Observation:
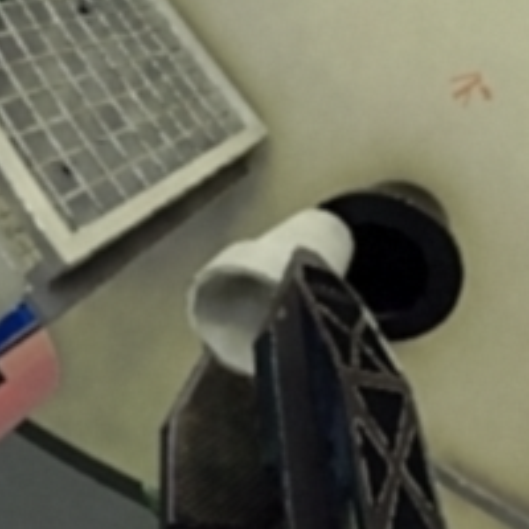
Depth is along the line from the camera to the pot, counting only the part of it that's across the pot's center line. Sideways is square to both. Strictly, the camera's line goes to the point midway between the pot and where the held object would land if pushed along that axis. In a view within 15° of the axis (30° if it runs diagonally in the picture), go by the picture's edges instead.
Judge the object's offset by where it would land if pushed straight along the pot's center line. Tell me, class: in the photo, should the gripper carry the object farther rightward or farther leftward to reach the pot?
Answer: It should carry it farther rightward.
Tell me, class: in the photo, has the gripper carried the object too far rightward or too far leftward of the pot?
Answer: It has carried it too far leftward.
